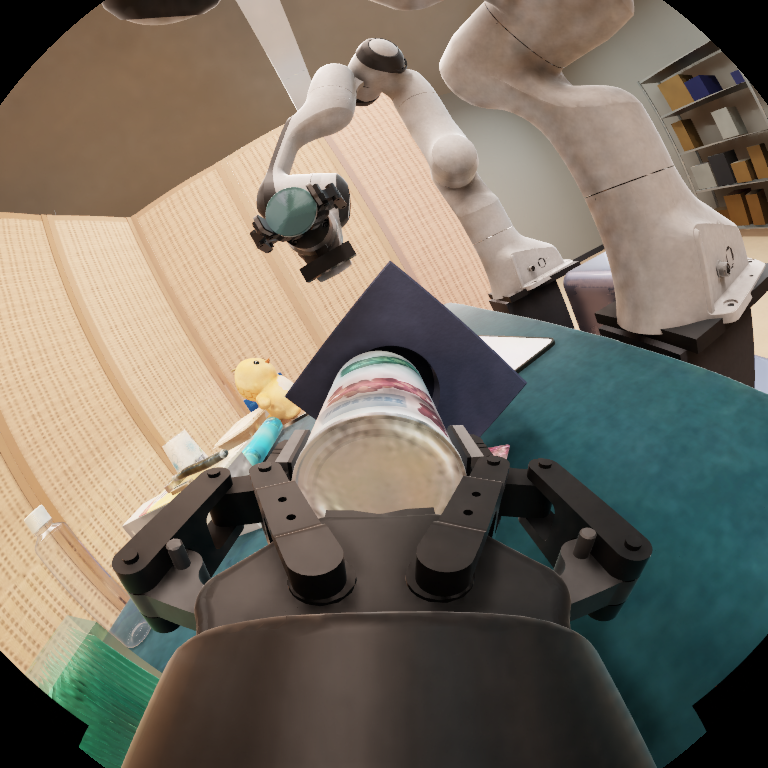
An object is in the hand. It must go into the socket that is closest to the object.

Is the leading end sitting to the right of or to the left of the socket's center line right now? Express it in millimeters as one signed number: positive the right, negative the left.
-8.2
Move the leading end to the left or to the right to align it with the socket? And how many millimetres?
8.2 mm right
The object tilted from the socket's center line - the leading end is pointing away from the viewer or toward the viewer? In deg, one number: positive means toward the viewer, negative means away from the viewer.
1
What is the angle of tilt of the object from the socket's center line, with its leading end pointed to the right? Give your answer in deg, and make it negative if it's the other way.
1
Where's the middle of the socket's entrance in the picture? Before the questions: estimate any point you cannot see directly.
(390, 395)
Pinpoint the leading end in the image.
(378, 397)
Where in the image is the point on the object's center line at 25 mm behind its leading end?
(378, 410)
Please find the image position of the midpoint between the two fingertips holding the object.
(379, 447)
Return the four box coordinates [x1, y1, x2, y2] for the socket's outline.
[340, 346, 439, 441]
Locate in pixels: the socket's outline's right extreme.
(440, 389)
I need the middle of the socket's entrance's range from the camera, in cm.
22.6 cm
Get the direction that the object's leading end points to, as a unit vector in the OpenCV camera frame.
[-0.02, -0.28, 0.96]
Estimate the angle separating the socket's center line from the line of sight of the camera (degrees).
18
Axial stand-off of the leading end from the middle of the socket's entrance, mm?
0.9 mm
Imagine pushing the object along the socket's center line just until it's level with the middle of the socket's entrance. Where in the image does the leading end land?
(378, 396)
